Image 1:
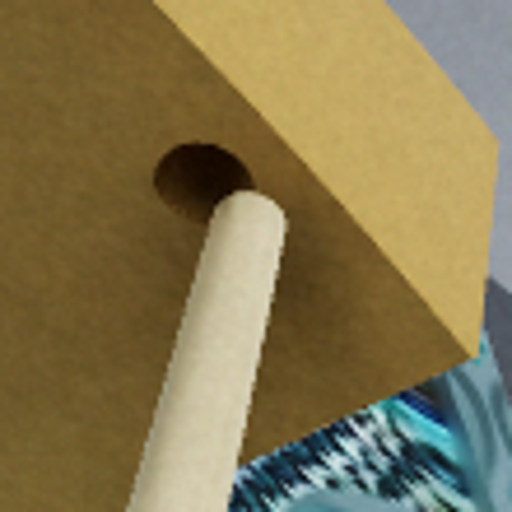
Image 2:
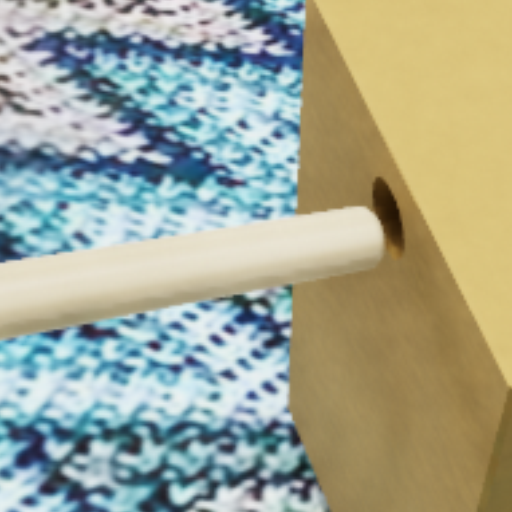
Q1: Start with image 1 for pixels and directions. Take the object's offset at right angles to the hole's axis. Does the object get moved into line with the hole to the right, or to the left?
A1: left
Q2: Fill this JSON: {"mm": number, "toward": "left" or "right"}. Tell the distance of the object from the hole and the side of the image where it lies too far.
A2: {"mm": 4.5, "toward": "right"}
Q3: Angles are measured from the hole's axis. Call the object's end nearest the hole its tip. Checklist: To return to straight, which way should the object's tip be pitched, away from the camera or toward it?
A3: The tip should be pitched 3° toward the camera.
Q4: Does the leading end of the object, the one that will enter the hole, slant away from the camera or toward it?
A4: away
